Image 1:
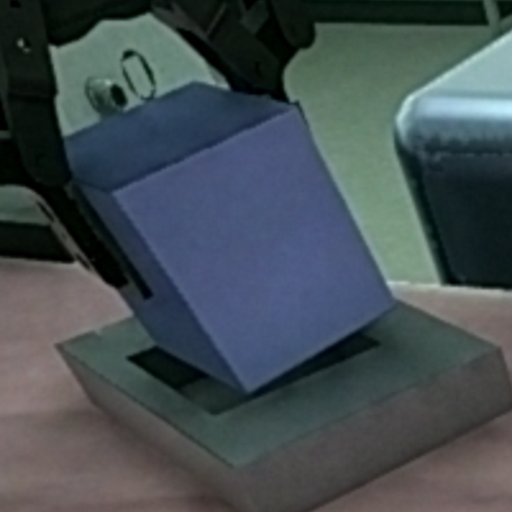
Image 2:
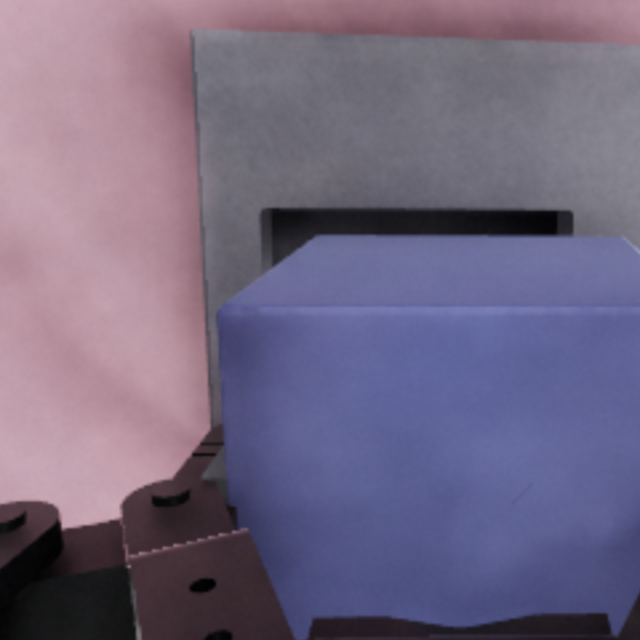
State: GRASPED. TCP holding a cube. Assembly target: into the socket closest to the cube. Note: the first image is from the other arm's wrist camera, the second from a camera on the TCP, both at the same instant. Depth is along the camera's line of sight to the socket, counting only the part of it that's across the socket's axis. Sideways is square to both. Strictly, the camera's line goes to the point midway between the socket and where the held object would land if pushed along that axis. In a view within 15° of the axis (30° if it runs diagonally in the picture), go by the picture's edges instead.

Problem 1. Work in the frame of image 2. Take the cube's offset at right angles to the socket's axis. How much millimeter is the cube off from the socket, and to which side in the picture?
10 mm to the right
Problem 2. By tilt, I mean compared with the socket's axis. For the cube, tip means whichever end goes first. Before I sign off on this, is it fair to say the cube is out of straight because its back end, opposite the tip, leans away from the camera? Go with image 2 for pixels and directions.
No
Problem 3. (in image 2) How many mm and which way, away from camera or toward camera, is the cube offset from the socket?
6 mm away from the camera.
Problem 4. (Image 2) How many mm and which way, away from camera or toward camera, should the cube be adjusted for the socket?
6 mm toward the camera.
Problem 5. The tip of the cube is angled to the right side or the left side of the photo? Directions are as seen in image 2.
It is angled to the right side.
